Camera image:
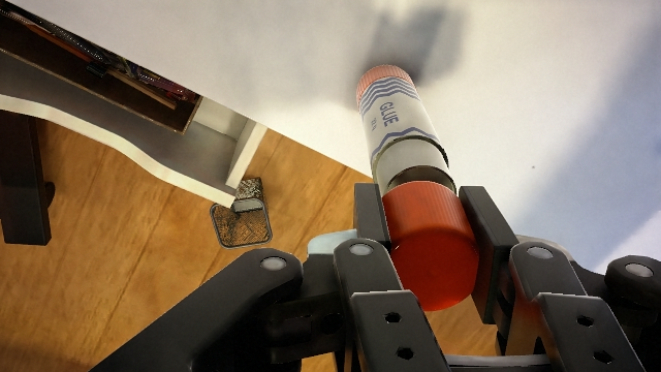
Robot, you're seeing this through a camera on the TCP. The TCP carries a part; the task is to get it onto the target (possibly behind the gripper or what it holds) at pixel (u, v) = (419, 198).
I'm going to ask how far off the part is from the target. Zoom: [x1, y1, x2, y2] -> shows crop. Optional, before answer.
[320, 120, 530, 330]
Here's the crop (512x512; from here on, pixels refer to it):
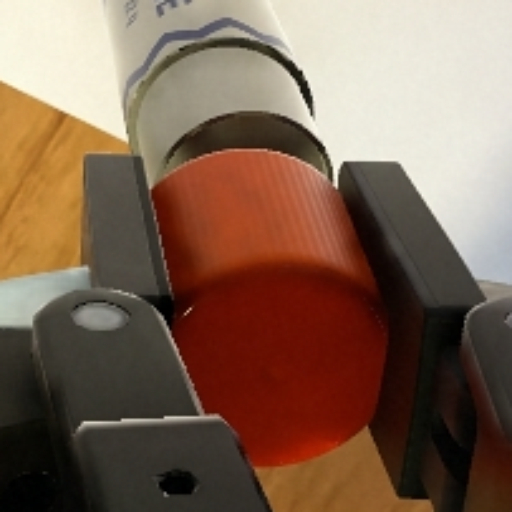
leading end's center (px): [237, 248]
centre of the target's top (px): [243, 192]
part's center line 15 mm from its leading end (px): [257, 321]
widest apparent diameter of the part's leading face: 231 px
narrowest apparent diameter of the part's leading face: 192 px
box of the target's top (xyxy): [152, 110, 334, 268]
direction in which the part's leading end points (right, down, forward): [-0.01, -0.47, 0.88]
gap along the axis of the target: 16.2 mm
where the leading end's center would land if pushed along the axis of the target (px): [217, 180]

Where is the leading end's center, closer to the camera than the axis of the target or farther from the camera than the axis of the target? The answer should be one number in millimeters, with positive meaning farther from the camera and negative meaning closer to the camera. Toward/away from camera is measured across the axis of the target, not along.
-2.8

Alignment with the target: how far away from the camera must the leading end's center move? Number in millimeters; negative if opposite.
+2.8
